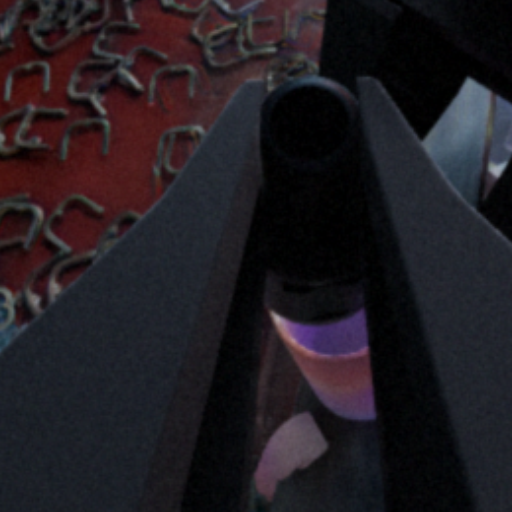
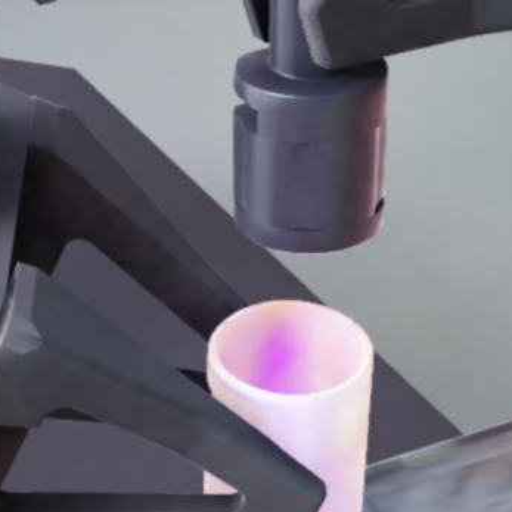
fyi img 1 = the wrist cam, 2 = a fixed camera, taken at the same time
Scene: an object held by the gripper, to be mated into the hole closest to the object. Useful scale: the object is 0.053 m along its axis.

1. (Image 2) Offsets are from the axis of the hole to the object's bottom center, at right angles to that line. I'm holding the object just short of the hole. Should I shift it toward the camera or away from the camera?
I should shift it toward the camera.

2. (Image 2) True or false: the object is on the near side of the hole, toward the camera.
False

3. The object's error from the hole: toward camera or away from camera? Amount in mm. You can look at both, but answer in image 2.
Away from camera, 1 mm.

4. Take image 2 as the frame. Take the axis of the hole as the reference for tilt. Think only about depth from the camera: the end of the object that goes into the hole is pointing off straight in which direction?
Toward the camera

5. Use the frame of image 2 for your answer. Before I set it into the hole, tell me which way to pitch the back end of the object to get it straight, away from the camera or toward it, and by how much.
Toward the camera by 8°

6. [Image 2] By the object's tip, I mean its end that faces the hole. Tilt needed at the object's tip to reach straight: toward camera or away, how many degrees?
Away, 8°

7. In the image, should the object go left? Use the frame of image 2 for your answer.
Yes

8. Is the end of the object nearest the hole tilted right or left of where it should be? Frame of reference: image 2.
right

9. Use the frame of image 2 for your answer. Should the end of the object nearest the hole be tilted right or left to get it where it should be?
left

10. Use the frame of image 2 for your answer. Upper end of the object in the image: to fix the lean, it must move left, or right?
right
